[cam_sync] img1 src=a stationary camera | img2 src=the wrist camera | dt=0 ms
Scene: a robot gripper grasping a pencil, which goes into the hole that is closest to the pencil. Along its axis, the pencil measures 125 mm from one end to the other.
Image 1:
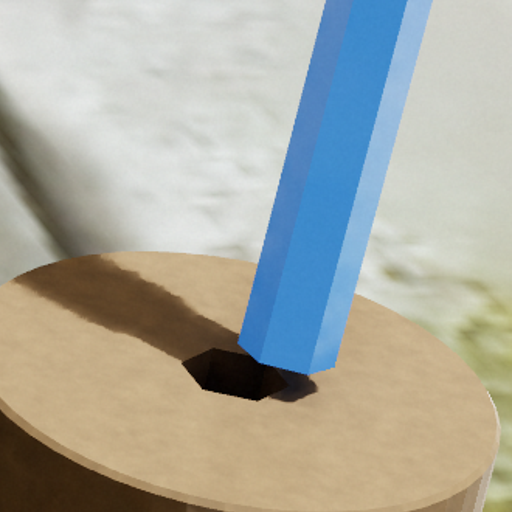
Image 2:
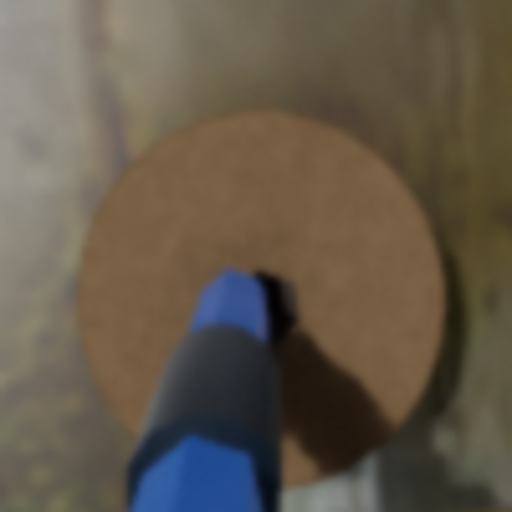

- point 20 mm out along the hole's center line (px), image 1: [276, 183]
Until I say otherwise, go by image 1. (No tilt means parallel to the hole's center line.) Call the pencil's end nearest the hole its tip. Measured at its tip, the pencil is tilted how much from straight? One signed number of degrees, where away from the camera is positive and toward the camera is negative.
-8°
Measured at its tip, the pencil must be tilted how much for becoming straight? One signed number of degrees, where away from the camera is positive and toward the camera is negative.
+8°
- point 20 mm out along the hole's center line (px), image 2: [276, 318]
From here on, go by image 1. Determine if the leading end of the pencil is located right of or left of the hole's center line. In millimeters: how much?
right, 4.3 mm
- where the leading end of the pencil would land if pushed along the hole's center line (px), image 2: [233, 302]
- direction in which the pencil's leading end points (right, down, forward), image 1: [-0.22, 0.89, 0.39]
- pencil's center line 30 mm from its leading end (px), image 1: [365, 52]
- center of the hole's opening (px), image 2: [264, 309]
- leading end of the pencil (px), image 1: [286, 355]
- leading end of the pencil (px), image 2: [234, 303]
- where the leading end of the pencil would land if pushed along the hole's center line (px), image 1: [280, 381]
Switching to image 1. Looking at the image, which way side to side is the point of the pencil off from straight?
Left
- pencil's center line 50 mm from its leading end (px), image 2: [220, 393]
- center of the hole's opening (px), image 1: [235, 374]
